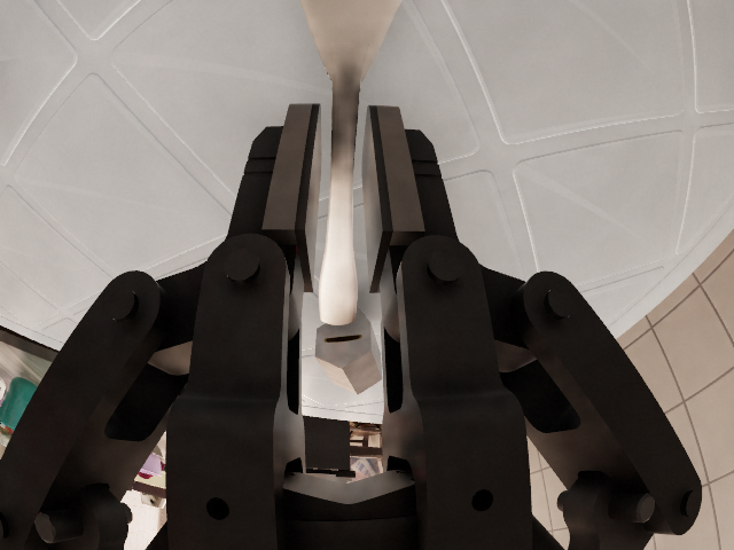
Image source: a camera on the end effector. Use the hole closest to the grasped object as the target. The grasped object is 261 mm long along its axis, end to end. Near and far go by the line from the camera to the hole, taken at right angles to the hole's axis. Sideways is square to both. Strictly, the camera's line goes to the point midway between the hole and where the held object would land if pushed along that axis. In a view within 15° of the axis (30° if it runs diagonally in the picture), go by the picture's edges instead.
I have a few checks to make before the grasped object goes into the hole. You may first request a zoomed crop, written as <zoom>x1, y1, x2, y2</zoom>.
<zoom>260, 230, 400, 370</zoom>
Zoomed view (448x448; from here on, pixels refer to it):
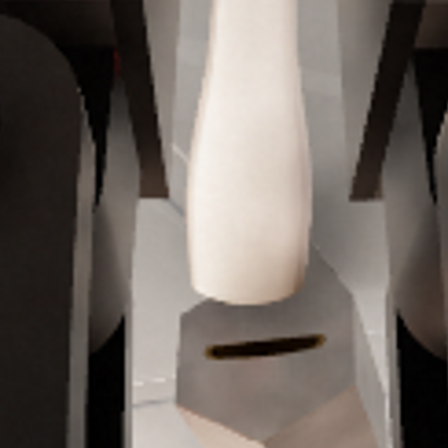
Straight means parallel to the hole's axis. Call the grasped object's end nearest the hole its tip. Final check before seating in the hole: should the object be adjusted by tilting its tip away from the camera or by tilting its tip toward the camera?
It should be adjusted by tilting its tip 14° toward the camera.
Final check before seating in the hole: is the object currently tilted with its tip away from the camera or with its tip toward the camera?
It is tilted with its tip 14° away from the camera.
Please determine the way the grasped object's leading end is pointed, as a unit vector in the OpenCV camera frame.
[-0.07, 0.55, 0.84]
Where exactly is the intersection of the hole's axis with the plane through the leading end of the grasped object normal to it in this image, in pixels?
[251, 322]
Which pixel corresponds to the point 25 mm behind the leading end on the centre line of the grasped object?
[246, 221]
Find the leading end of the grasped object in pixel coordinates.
[248, 301]
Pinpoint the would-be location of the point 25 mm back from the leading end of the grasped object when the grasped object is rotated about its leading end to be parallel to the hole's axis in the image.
[202, 200]
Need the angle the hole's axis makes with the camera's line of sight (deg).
34°
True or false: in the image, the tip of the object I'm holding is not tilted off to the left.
False
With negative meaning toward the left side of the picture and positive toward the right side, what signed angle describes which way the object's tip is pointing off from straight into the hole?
-9°
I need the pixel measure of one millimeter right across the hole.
6.4
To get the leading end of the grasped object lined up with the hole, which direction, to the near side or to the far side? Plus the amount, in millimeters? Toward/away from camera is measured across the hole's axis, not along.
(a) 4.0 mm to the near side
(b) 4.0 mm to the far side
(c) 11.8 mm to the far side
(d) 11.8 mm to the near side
a
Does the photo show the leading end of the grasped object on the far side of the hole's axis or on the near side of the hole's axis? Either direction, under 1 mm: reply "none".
far side
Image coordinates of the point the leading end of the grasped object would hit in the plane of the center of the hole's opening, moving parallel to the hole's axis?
[260, 327]
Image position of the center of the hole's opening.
[264, 348]
